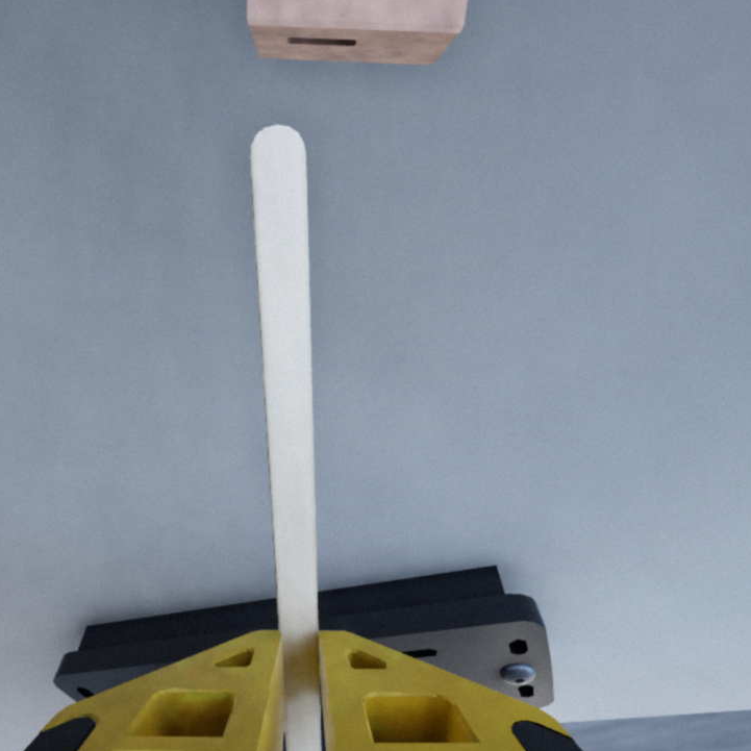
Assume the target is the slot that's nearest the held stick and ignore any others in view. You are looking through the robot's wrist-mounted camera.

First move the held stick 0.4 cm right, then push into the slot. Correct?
No. Tilt the held stick's tail end 5° left, pivoting on its leading end. Turn it 11° counterclockwise, as seen from its tail end. Then make that move, and push it straight in.
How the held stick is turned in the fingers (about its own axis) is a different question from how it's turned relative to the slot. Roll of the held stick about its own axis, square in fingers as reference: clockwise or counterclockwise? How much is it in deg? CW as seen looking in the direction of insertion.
clockwise, 10°
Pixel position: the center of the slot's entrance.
(321,41)
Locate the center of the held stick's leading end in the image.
(276,125)
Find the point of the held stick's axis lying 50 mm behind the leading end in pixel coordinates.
(293,507)
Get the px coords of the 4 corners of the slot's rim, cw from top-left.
(286,37), (357,40), (355,46), (287,43)
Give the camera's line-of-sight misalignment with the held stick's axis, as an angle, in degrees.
83°
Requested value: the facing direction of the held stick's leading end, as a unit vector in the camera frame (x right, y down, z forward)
[-0.05, -0.93, -0.37]
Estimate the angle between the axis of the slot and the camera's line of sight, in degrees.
76°
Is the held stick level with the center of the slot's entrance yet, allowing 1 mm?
no
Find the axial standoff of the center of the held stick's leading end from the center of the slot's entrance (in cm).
0.8 cm
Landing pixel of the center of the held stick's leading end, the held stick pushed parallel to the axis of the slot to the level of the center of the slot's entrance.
(279,39)
